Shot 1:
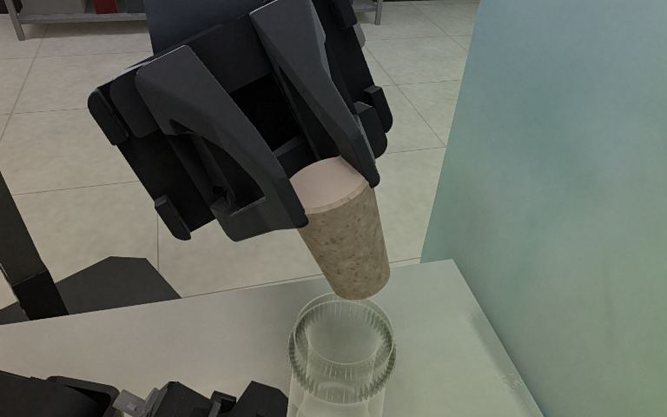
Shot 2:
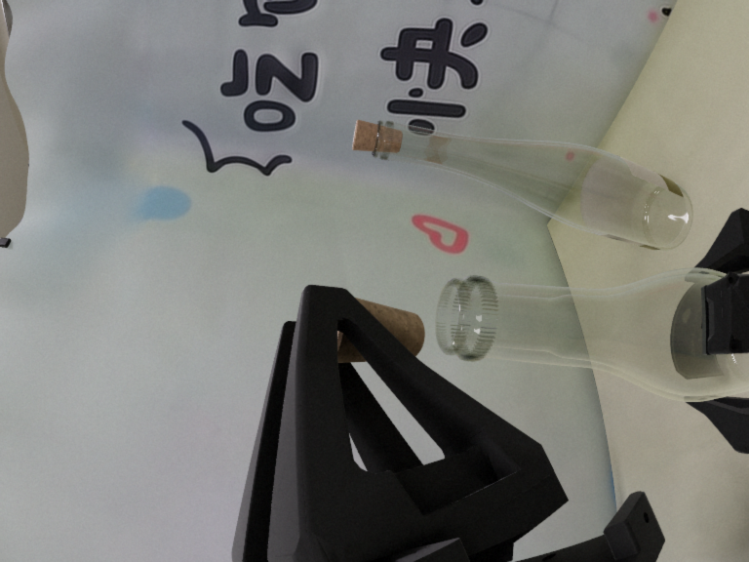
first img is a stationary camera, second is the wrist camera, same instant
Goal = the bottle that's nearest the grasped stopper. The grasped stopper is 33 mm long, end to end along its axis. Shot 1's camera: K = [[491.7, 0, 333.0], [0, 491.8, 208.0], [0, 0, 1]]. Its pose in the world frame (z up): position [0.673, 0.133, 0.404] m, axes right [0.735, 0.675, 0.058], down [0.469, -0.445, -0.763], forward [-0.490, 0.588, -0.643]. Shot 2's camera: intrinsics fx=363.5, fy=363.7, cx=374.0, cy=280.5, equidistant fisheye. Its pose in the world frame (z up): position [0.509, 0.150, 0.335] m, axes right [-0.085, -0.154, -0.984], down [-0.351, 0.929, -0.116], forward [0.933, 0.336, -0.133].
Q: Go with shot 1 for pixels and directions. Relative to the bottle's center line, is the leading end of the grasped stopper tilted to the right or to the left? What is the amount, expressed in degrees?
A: Right, 21°

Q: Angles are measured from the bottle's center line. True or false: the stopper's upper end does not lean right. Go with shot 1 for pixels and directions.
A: true

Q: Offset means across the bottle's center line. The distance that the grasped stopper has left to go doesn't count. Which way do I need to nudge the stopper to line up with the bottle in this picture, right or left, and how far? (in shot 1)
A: Left, 2.9 mm

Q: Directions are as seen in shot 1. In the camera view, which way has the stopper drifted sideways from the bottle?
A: To the right

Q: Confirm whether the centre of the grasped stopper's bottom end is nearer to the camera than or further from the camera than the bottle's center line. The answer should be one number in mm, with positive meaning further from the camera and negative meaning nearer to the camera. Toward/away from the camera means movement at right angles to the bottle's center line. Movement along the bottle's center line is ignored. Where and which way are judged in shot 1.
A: 8.0

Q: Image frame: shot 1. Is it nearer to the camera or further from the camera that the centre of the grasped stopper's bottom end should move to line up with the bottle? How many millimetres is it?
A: Nearer, 8.0 mm

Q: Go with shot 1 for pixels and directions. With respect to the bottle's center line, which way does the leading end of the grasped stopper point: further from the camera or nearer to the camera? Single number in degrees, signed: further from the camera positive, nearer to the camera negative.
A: -2

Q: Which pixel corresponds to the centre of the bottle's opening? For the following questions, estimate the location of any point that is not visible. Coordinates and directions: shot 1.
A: [344, 327]

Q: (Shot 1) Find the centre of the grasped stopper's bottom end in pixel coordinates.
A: [361, 279]

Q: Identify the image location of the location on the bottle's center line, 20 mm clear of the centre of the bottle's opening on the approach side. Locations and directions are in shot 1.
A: [350, 279]

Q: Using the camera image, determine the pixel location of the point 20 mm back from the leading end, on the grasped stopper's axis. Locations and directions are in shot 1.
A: [340, 223]

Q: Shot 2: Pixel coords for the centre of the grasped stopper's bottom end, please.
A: [411, 336]

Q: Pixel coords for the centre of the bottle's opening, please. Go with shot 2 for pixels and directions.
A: [446, 316]

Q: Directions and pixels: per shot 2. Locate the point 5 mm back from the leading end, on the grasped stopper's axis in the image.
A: [400, 335]

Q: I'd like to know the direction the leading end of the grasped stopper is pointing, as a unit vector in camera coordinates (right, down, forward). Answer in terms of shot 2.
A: [0.86, 0.16, 0.48]

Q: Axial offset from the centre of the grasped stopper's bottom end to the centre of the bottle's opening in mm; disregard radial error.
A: 11.8 mm

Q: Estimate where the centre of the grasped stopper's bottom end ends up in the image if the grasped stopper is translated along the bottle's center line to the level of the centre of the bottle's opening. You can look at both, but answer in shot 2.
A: [442, 338]

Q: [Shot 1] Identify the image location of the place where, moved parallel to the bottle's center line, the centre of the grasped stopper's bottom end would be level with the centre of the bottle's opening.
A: [357, 306]

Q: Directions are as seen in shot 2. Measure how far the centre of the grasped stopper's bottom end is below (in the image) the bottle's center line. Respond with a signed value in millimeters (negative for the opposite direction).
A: 8.4

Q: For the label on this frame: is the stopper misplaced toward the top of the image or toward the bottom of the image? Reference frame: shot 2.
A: Bottom
